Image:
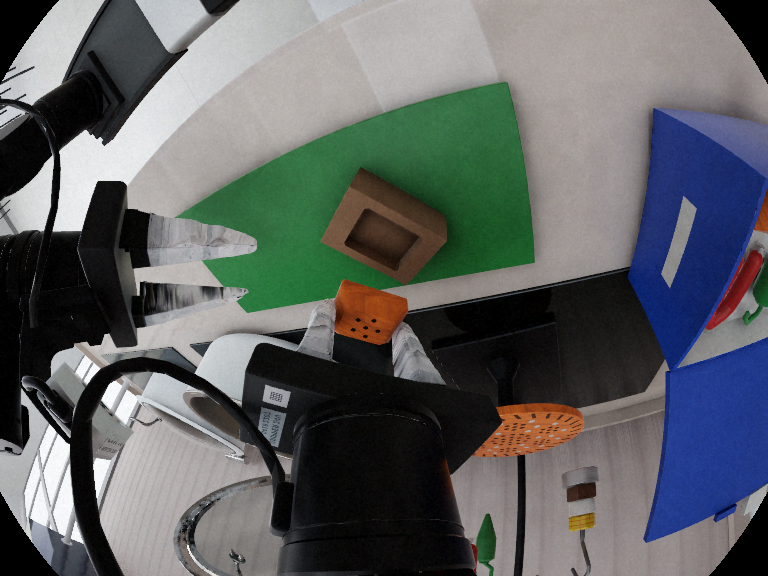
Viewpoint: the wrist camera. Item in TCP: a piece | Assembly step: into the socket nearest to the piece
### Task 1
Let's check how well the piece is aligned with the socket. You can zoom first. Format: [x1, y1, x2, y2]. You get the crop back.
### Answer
[210, 120, 440, 350]
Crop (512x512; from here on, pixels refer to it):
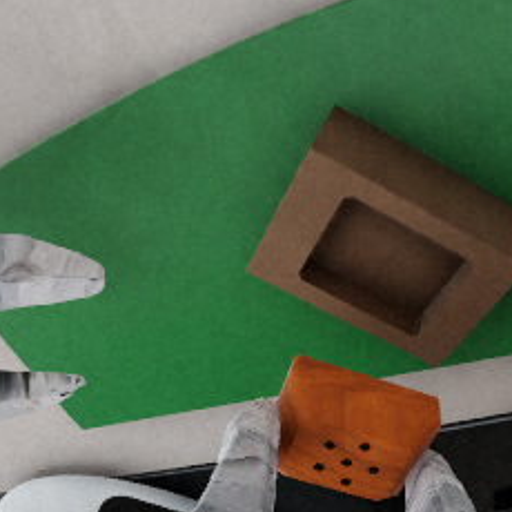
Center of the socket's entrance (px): (383, 271)
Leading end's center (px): (349, 415)
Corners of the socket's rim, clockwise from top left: (346, 193), (477, 265), (415, 338), (296, 277)
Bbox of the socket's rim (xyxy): [296, 193, 477, 338]
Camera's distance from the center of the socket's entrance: 20.7 cm
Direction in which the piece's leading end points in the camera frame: [0.00, -0.63, 0.78]
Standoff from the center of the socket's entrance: 37.5 mm
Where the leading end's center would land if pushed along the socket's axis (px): (370, 332)
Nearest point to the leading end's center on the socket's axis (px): (362, 353)
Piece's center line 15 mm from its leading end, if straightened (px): (339, 455)

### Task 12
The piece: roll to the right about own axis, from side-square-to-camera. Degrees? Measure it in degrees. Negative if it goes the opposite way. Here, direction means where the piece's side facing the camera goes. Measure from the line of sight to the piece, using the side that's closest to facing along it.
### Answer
+17

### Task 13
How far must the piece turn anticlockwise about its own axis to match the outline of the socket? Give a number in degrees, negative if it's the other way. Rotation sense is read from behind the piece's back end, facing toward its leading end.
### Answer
-7

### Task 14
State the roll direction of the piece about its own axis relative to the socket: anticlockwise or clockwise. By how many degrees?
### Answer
Anticlockwise, 7 degrees

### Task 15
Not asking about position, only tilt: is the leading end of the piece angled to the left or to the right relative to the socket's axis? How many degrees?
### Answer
Left, 7 degrees

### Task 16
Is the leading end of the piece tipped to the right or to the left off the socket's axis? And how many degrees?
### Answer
Left, 7 degrees

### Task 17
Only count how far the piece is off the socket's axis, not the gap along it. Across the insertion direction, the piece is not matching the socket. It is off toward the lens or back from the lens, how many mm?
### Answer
Back from the lens, 26.4 mm.

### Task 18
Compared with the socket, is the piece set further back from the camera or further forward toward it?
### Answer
Further back

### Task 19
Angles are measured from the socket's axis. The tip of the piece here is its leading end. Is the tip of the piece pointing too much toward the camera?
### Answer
No
